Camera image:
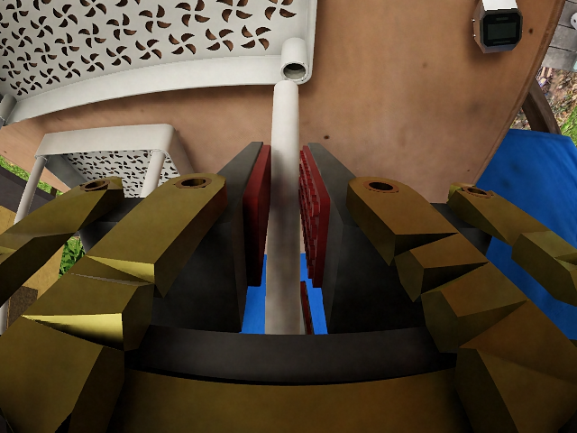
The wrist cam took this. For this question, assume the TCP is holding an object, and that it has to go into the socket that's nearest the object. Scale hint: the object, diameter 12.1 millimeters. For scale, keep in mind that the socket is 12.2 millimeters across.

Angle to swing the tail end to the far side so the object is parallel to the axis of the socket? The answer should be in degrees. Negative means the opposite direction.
0
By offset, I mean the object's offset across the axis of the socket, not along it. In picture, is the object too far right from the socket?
No
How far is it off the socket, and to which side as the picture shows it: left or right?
4.1 mm to the left
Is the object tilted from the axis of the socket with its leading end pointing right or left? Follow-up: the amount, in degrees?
1° left
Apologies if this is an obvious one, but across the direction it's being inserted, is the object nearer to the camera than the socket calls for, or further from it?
nearer
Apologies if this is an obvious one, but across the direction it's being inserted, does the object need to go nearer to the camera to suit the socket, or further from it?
further
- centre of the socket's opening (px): [294, 72]
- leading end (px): [286, 88]
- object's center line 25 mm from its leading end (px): [285, 125]
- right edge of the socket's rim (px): [305, 72]
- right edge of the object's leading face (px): [298, 88]
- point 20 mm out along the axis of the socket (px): [294, 96]
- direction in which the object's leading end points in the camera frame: [0.01, -0.93, 0.36]
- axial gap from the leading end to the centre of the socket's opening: 18.6 mm
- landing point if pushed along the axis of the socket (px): [287, 66]
